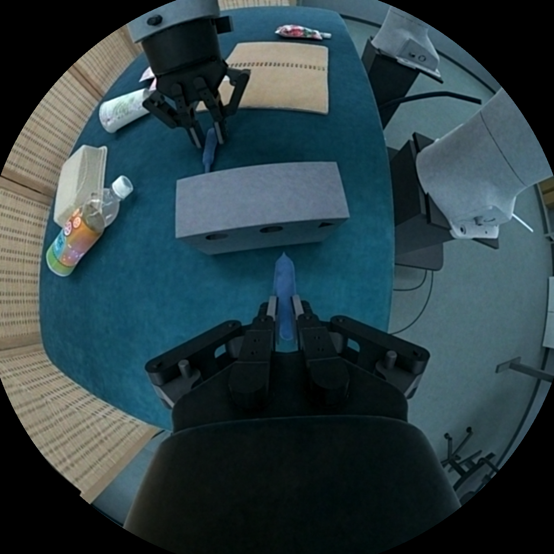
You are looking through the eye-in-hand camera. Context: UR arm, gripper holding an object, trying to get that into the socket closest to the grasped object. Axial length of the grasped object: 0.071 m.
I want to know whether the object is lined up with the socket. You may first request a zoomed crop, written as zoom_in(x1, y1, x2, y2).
zoom_in(180, 190, 340, 350)
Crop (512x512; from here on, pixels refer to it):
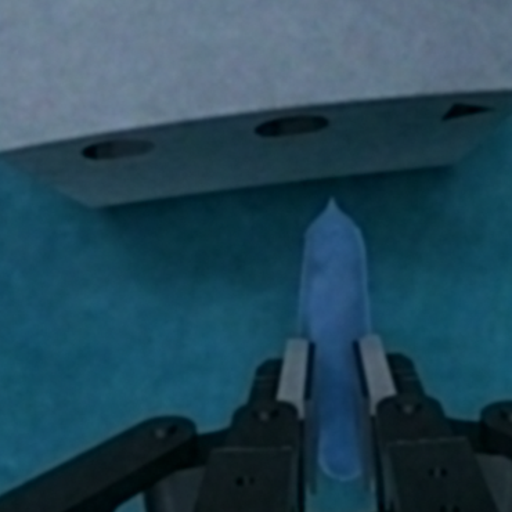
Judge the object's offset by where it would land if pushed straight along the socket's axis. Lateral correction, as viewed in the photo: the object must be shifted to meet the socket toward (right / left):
Left
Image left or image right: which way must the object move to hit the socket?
Image left
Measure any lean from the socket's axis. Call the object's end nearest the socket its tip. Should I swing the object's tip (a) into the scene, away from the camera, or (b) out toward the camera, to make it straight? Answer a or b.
a
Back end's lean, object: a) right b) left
b
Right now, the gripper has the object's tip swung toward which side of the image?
Right
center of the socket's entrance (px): [292, 126]
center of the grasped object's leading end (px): [331, 196]
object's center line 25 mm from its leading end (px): [333, 299]
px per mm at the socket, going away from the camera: 1.1
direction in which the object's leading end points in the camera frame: [-0.02, -1.00, -0.08]
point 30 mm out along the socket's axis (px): [307, 248]
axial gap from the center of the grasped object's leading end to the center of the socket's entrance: 18.3 mm
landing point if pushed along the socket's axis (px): [322, 123]
